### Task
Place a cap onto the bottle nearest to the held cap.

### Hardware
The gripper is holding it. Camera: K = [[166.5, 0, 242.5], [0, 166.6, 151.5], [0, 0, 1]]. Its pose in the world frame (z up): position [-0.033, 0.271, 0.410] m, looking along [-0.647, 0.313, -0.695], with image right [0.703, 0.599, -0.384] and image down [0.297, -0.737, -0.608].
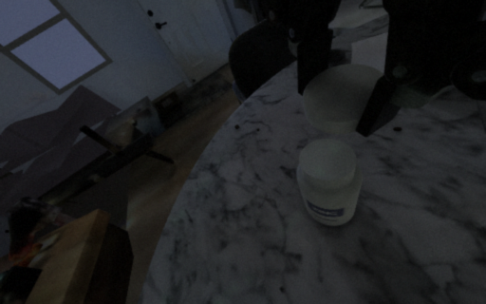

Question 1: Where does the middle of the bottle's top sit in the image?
[325, 157]
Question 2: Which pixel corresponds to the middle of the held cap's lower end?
[340, 104]
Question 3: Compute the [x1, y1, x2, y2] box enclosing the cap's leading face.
[304, 78, 383, 134]
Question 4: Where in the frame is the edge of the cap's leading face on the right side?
[383, 99]
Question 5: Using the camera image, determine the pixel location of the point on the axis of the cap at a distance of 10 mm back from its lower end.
[341, 94]
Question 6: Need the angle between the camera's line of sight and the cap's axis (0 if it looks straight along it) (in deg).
38
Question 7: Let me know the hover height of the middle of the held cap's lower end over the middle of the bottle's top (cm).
3.41
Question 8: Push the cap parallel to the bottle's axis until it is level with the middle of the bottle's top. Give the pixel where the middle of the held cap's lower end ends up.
[339, 137]
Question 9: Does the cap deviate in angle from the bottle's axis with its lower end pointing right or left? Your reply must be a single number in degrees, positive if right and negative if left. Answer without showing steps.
-1
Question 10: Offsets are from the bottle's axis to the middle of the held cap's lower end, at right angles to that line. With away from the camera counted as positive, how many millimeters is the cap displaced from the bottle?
20.3 mm
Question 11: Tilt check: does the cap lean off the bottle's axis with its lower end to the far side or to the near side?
far side
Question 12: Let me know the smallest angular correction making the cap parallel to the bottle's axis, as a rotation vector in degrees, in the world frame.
[-11, -6, 0]
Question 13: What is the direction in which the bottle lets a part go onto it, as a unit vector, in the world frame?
[0.00, 0.00, -1.00]
